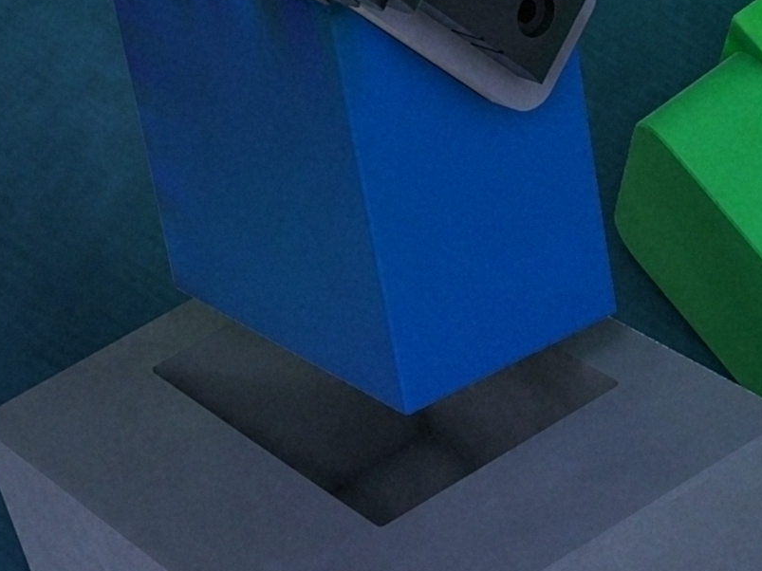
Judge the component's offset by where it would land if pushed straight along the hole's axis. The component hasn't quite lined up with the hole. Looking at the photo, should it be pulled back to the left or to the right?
It should be pulled back to the left.
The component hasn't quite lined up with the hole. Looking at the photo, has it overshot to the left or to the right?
It has overshot to the right.
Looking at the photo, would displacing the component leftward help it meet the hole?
Yes
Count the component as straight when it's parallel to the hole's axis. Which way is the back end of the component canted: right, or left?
It's canted right.
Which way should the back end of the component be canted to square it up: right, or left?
It should be canted left.
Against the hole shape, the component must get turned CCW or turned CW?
CW
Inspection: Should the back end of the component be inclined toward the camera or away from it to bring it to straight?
The back end should be inclined 3° toward the camera.
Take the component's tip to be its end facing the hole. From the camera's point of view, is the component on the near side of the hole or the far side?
The far side.
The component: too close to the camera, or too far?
Too far
